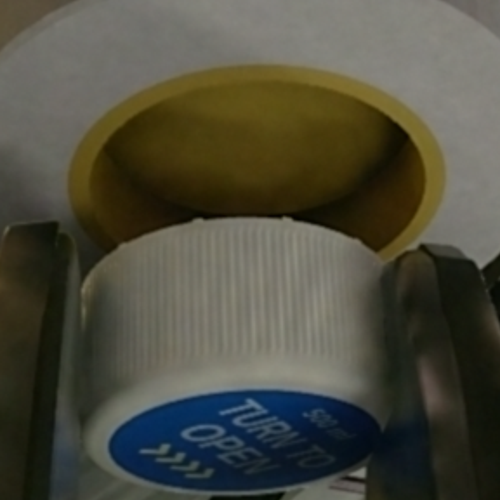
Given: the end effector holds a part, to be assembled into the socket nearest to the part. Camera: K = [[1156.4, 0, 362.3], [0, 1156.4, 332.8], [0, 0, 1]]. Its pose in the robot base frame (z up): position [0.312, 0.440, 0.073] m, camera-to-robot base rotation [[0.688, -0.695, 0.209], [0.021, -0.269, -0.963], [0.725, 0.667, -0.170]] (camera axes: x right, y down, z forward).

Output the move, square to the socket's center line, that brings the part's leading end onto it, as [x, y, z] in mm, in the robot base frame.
[3.5, 8.1, 0.3]
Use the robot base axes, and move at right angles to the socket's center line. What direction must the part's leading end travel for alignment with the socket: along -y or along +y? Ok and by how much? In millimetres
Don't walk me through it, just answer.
8.1 mm +y
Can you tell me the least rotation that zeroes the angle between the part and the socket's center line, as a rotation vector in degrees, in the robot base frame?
[-2, 0, -2]
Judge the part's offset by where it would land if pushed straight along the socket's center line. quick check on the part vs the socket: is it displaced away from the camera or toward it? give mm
away from the camera, 8.5 mm
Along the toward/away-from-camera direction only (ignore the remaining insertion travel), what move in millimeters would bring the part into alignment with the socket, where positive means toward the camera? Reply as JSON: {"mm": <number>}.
{"mm": 8.5}
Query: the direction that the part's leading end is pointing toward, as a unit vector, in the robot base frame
[0.65, -0.20, -0.73]
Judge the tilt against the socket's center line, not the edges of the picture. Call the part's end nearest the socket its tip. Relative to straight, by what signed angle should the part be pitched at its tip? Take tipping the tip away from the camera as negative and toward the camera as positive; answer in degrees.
-3°
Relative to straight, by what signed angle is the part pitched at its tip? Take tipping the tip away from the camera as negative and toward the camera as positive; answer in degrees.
+3°
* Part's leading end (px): (239, 299)
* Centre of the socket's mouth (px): (260, 195)
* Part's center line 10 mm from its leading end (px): (244, 392)
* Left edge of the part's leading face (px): (82, 306)
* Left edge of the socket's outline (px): (90, 201)
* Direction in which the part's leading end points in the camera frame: [-0.09, -0.89, 0.45]
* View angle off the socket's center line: 53 degrees
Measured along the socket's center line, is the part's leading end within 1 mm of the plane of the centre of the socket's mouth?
No
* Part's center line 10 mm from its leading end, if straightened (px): (243, 390)
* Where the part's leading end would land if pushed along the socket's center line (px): (237, 248)
